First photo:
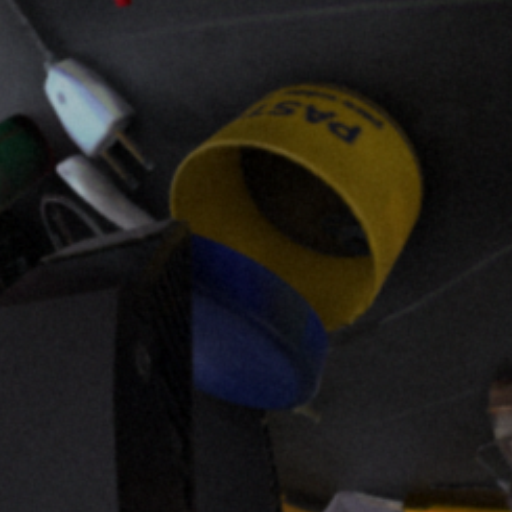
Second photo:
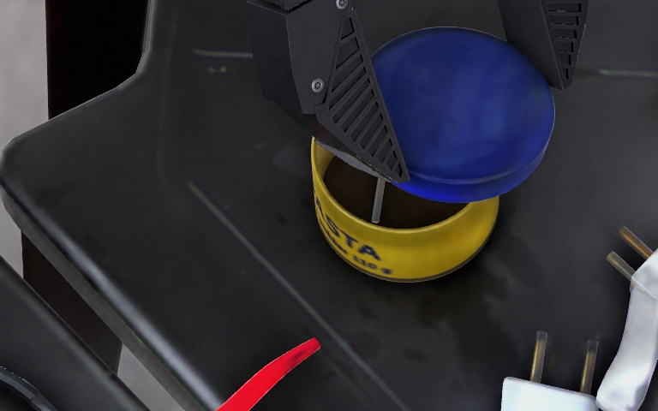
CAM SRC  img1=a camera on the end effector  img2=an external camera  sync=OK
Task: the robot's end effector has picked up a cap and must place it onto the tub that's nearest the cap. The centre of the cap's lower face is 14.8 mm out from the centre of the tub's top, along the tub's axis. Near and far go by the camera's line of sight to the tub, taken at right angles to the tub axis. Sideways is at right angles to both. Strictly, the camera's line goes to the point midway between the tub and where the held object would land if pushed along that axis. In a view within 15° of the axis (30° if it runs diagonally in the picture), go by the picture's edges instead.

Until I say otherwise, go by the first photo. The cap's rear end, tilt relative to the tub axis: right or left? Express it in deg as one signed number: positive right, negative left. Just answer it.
+9

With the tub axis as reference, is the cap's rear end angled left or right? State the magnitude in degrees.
right, 9 deg

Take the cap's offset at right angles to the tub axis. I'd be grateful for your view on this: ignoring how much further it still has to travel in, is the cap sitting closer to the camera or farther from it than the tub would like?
farther

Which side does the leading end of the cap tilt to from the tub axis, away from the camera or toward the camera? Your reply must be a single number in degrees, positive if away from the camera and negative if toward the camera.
-5
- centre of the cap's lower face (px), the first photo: x=214, y=309
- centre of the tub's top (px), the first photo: x=263, y=248
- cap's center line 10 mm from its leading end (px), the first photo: x=197, y=337
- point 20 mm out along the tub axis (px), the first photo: x=223, y=296
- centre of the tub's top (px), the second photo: x=403, y=149
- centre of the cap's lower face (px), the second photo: x=450, y=127
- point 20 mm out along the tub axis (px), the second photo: x=403, y=121
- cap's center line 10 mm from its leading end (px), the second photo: x=453, y=109
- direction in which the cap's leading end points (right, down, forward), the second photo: [-0.05, 0.60, 0.80]
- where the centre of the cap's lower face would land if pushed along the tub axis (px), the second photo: x=450, y=147
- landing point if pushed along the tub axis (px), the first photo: x=242, y=276

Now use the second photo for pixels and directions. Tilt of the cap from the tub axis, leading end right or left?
left

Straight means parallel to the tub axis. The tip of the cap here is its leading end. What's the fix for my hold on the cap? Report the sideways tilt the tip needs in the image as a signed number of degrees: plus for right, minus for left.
4°
